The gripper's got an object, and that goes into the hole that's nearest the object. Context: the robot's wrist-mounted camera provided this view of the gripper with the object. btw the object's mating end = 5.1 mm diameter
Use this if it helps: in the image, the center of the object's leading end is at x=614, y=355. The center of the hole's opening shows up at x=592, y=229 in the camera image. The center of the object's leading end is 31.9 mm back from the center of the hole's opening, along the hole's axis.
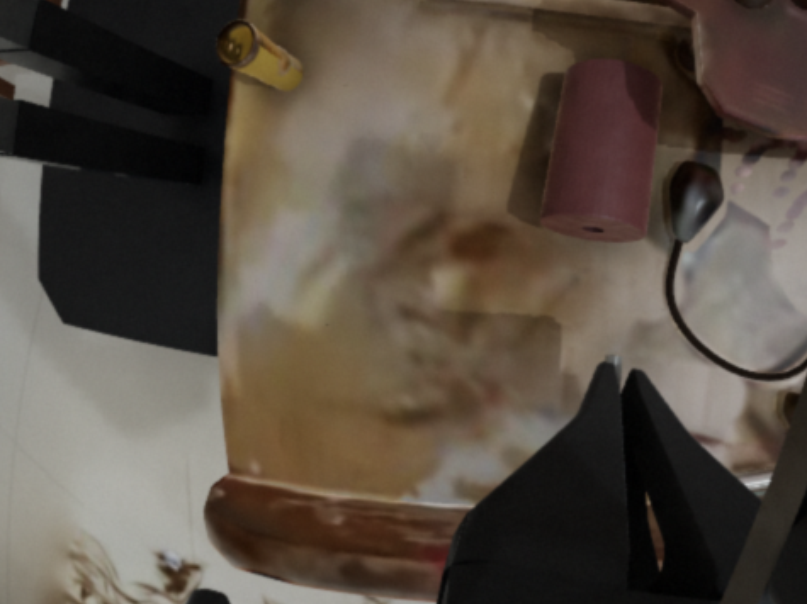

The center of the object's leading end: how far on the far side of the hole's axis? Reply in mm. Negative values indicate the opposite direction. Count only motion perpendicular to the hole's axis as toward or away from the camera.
-7.8
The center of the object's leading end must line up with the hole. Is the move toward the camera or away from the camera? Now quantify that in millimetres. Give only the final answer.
away, 7.8 mm
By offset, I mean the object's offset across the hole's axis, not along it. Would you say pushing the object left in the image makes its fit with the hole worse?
No
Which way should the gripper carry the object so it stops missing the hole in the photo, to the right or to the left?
It should carry it to the left.
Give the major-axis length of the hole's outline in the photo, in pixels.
23 px
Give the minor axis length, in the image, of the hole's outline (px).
5 px
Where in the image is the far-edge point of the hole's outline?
x=592, y=232
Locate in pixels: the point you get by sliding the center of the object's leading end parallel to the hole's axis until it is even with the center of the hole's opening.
x=629, y=227
